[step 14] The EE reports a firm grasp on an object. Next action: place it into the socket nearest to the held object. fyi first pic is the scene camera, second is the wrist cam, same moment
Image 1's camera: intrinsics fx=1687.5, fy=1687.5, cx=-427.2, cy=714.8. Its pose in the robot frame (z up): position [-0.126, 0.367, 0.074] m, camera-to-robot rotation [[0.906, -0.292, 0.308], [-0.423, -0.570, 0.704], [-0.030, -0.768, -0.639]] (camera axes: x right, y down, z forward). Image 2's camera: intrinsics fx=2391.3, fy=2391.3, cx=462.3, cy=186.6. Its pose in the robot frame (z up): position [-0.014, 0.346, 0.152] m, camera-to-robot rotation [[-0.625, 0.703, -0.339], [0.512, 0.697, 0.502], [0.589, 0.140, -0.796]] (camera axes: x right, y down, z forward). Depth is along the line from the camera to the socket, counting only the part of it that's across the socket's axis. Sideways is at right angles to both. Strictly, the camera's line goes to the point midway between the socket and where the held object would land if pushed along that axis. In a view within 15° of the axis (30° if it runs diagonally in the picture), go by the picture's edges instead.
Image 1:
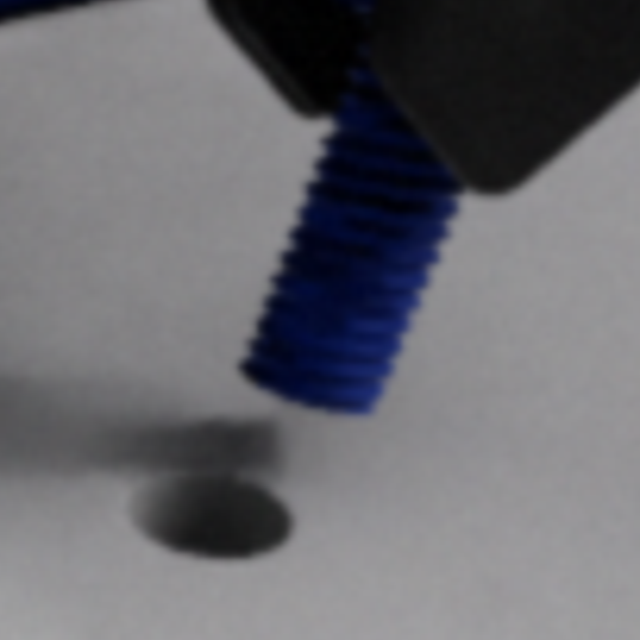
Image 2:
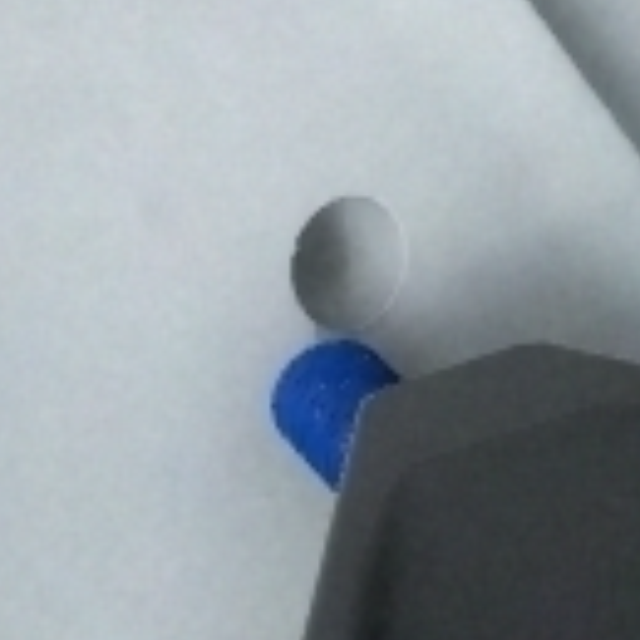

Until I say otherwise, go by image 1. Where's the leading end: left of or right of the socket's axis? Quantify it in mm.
3.5 mm right
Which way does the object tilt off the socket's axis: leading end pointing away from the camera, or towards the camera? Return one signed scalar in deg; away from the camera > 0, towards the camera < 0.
-13
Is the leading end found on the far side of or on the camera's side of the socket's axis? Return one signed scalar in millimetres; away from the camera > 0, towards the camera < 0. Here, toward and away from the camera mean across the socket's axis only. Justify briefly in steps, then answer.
Image 1: leading end at [306, 390], socket at [207, 511]
Image 2: leading end at [326, 391], socket at [350, 263]
Let g be the gap along the axis, d the offset away from image 1's camera, and s the offset to the right in image 1
s ≈ 3.5 mm
In image 1 it looks 7.9 mm out along the axis: 0.85 g + 0.52 d - 0.01 s = 7.9
In image 2 it looks 8.4 mm across the axis (down is positive): 0.98 d + 0.19 s = 8.4
Solving: g = 4.5 mm, d = 7.9 mm
Answer: +7.9
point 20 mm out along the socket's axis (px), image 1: [291, 173]
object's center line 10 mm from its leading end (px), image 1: [373, 218]
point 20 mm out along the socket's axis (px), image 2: [531, 318]
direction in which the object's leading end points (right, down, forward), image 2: [-0.46, -0.36, 0.81]
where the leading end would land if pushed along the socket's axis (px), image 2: [290, 377]
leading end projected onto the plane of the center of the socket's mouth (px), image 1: [288, 456]
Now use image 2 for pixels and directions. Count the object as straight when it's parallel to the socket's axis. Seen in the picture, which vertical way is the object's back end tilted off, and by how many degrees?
Down, 14°
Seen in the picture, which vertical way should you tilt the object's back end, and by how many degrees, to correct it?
Up, 14°
